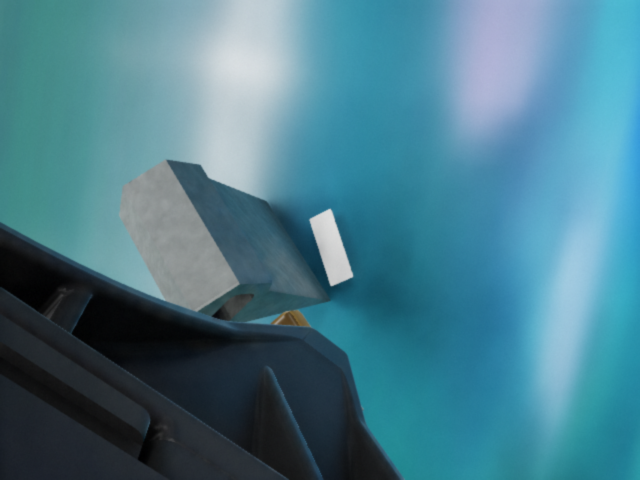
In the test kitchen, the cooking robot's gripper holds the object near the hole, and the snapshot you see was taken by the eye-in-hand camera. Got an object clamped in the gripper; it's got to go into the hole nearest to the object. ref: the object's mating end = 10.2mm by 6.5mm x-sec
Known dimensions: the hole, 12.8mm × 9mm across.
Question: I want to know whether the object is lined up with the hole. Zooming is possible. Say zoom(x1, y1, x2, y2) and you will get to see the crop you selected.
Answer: zoom(160, 210, 330, 380)
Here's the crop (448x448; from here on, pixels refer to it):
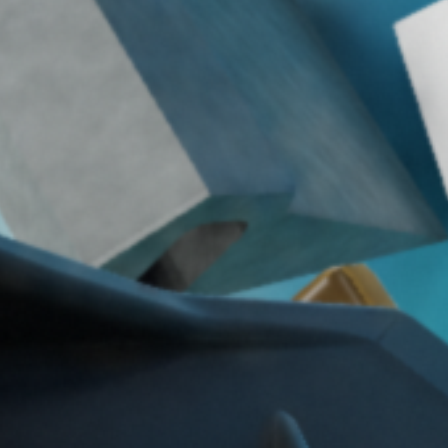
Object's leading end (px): [312, 289]
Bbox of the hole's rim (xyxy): [108, 219, 258, 308]
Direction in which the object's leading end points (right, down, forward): [-0.55, -0.78, 0.30]
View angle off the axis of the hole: 69.5 degrees
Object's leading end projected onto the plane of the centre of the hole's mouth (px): [260, 205]
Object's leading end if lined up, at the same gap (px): [232, 348]

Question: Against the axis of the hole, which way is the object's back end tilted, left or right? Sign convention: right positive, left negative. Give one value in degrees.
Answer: +2.1

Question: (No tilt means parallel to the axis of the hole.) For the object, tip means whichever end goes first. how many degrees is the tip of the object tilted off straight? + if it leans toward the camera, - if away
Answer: +3.6°

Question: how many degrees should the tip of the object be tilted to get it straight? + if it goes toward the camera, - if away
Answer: -3.6°

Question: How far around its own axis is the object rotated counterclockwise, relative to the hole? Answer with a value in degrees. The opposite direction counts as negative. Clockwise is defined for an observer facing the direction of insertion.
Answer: -6.3

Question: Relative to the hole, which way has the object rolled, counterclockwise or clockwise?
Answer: Clockwise

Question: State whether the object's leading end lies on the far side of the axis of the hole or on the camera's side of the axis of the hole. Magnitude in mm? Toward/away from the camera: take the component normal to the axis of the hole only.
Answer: Camera's side, 2.7 mm

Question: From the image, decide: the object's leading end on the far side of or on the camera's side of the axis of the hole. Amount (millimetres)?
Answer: Camera's side, 2.7 mm

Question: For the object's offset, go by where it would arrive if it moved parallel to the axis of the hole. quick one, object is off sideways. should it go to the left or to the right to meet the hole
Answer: to the left

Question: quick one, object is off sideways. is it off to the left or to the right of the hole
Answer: to the right
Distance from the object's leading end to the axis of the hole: 9.0 mm
